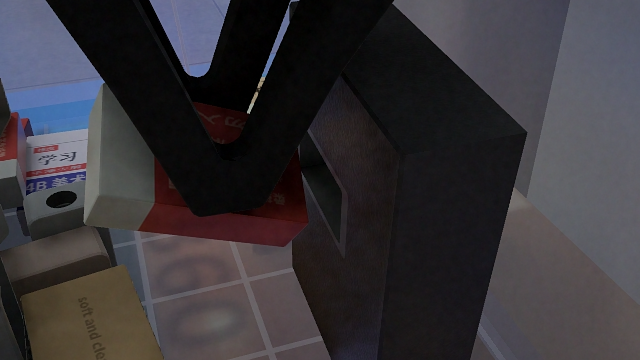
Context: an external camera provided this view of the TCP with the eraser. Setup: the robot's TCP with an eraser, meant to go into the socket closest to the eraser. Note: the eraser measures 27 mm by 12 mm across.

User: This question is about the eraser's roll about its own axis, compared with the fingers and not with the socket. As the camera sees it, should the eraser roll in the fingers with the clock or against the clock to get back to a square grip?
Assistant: against the clock

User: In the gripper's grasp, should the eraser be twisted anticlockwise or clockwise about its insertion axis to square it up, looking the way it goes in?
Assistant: Anticlockwise

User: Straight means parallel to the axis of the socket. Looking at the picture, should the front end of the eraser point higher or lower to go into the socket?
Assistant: higher

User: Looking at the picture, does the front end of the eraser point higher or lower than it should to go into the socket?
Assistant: lower

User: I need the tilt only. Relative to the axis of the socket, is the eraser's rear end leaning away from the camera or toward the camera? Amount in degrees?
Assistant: toward, 15°

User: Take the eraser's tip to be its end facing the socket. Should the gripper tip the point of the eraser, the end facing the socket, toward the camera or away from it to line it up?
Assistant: Toward the camera

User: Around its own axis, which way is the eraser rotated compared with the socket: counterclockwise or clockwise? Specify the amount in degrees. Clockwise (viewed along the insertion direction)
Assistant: clockwise, 23°

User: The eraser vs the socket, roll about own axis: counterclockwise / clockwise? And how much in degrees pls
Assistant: clockwise, 23°

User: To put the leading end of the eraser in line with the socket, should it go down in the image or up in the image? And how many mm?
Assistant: 0.0 mm

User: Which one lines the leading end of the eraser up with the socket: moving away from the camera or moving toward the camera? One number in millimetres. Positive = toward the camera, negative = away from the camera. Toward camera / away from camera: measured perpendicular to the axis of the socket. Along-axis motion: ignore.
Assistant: -0.3

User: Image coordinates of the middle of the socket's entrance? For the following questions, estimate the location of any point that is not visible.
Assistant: [318, 178]

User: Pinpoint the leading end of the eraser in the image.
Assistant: [290, 184]

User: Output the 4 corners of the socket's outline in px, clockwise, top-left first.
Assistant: [299, 117], [342, 191], [339, 245], [299, 167]

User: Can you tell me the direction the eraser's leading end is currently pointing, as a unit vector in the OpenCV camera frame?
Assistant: [0.86, 0.15, 0.48]

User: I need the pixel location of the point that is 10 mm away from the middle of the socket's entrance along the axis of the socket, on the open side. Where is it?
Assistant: [277, 186]

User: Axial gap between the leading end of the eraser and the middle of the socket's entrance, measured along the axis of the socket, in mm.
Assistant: 7.0 mm

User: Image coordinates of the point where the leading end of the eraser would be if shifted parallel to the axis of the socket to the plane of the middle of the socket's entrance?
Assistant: [319, 178]

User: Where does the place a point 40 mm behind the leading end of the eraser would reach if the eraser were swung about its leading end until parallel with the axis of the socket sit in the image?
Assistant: [110, 218]
